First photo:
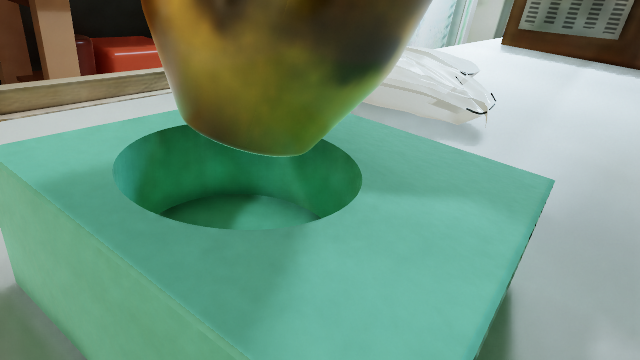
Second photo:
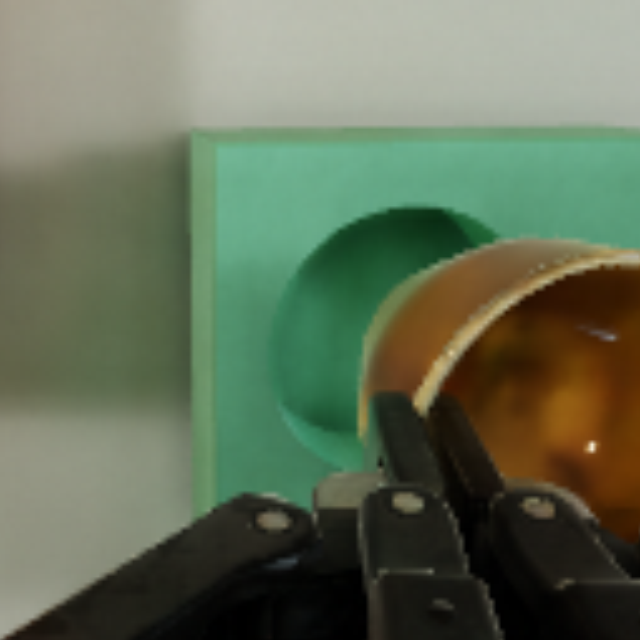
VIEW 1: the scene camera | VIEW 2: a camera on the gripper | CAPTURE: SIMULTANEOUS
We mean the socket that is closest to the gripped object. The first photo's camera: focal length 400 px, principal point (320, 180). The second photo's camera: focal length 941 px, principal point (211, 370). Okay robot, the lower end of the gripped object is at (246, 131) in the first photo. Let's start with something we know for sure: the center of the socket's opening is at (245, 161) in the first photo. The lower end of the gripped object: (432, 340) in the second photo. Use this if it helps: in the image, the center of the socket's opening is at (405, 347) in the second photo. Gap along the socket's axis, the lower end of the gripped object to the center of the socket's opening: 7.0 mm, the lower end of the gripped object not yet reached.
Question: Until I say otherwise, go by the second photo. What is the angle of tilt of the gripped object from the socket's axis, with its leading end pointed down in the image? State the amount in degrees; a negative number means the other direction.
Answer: -6.0

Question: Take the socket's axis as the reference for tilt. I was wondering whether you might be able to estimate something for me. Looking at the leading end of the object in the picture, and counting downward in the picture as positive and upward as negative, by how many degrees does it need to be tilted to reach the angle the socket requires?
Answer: +6.0°

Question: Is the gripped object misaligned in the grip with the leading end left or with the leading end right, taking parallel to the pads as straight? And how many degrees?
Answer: 19.8° left

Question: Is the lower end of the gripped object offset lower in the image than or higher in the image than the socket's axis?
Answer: higher
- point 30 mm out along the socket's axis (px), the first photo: (249, 52)
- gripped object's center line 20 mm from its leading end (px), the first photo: (265, 62)
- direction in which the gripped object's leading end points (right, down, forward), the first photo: [-0.31, 0.88, 0.35]
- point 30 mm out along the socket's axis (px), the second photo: (453, 388)
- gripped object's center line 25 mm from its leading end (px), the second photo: (495, 384)
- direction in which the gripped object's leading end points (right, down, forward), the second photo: [-0.32, -0.39, 0.86]
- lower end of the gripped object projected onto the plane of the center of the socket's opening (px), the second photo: (421, 332)
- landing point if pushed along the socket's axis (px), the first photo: (245, 154)

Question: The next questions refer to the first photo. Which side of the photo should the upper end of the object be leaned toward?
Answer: The left.

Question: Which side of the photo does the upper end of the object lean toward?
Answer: The right.

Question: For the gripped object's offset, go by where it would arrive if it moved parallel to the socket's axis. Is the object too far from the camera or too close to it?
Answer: Too far from the camera, by 5.2 mm.

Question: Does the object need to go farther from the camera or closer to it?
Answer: Closer to the camera, by 5.2 mm.
